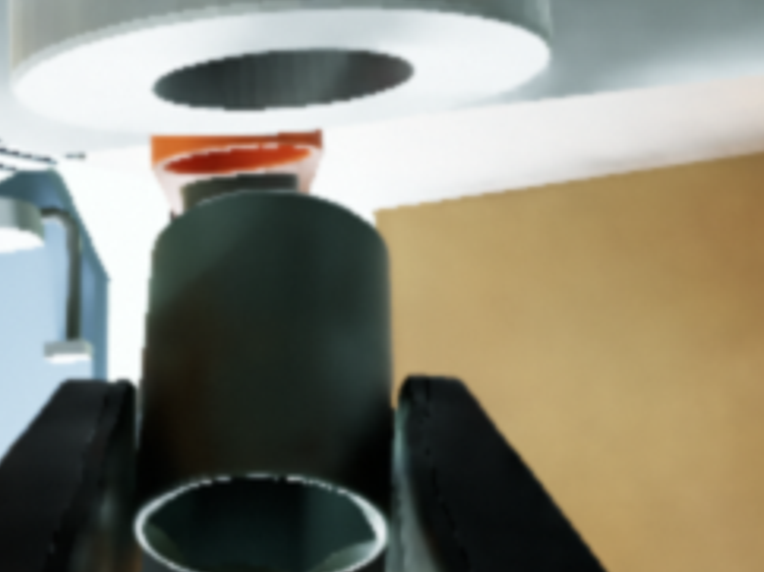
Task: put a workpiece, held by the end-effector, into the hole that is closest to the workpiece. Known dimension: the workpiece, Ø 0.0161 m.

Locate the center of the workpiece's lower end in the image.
(270, 254)
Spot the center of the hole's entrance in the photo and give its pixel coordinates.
(283, 81)
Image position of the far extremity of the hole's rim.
(284, 109)
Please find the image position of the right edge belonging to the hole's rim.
(415, 72)
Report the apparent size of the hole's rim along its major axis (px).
264 px
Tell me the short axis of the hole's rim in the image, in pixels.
59 px
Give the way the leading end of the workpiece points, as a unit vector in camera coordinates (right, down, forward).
[0.01, -0.71, 0.70]
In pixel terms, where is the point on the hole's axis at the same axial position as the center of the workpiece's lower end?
(295, 251)
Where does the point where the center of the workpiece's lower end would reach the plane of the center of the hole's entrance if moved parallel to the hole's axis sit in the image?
(259, 85)
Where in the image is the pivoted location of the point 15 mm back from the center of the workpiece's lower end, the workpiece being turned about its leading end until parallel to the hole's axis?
(286, 490)
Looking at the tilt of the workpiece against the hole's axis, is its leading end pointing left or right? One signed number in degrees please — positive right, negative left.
4.6
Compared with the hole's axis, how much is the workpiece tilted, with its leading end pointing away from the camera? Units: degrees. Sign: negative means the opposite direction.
26.1
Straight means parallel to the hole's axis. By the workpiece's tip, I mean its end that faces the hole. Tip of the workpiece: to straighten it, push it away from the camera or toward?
Toward
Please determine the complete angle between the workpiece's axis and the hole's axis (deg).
26.5°
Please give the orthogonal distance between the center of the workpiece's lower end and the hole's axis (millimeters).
1.8 mm
